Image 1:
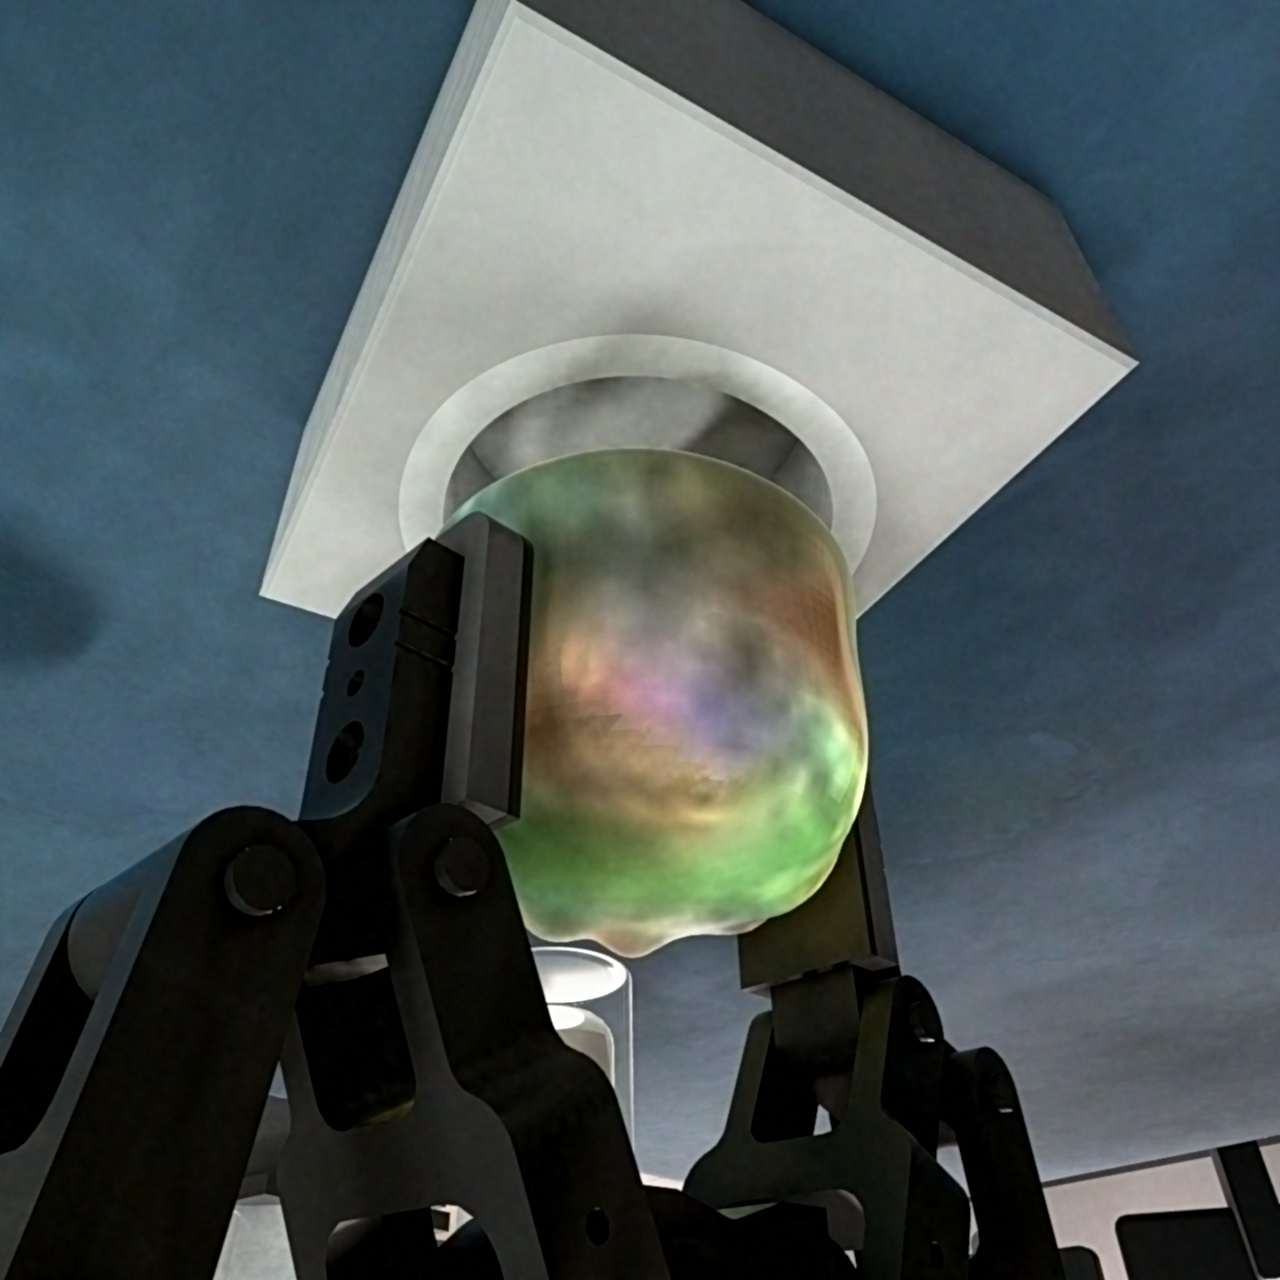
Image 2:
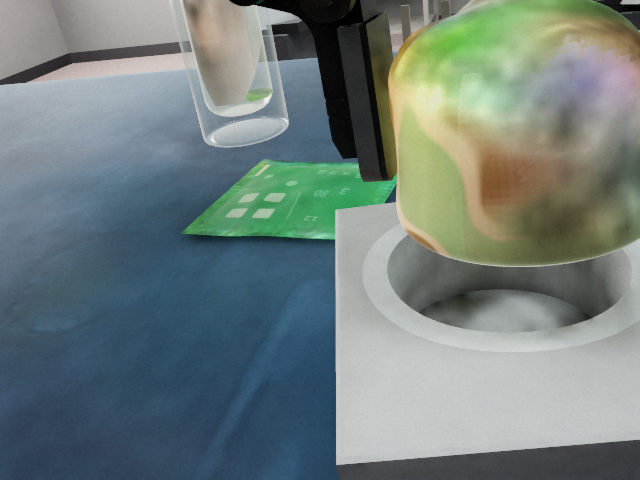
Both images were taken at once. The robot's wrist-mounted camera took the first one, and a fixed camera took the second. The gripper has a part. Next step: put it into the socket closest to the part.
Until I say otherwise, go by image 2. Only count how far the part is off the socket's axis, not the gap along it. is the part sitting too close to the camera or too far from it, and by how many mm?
too close to the camera, 3.9 mm
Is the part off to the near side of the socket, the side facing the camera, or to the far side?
near
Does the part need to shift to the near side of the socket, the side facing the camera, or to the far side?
far
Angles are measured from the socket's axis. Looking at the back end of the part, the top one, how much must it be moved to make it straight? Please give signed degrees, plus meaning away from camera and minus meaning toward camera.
-3°
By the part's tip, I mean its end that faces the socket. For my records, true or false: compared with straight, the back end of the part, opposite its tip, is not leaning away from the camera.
False
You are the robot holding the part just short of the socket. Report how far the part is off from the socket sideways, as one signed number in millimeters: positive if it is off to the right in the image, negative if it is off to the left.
+5.1 mm
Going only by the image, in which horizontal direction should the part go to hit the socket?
Leftward
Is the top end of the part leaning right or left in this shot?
Left.
